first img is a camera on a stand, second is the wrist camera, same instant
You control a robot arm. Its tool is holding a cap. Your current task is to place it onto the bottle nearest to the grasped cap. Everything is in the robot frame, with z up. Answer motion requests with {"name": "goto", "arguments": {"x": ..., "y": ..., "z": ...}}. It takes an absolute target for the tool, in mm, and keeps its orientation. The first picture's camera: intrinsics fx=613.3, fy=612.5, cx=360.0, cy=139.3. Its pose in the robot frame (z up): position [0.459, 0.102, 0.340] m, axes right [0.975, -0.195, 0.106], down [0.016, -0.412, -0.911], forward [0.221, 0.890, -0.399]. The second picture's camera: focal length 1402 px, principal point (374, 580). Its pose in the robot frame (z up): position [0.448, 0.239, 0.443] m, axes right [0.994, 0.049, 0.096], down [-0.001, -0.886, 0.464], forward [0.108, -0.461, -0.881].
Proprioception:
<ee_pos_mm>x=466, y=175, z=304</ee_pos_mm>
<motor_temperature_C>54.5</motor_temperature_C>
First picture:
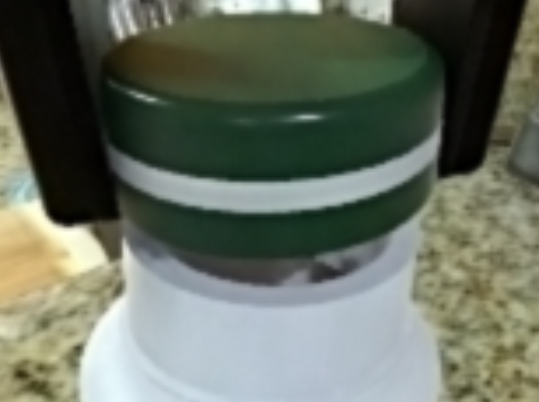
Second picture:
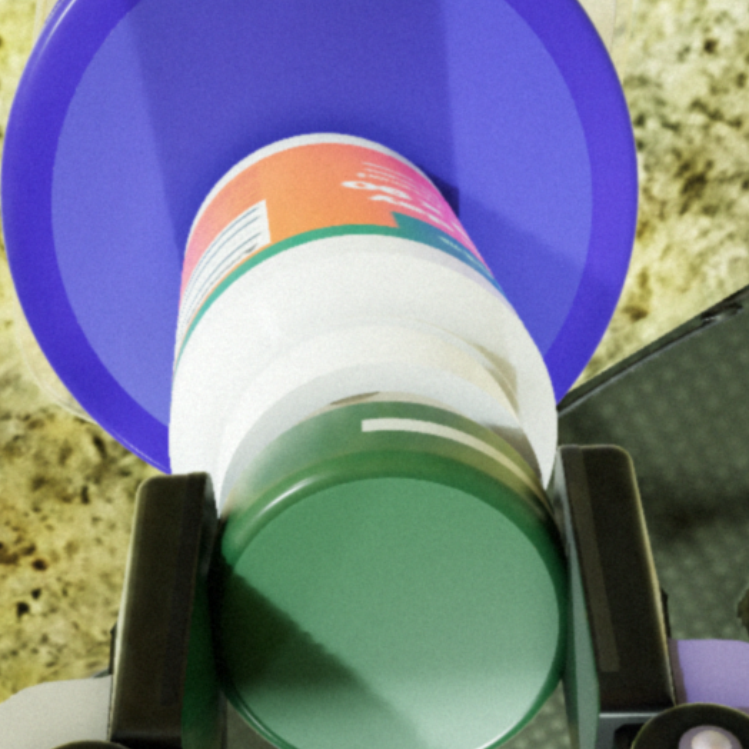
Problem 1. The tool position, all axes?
x=466, y=175, z=304
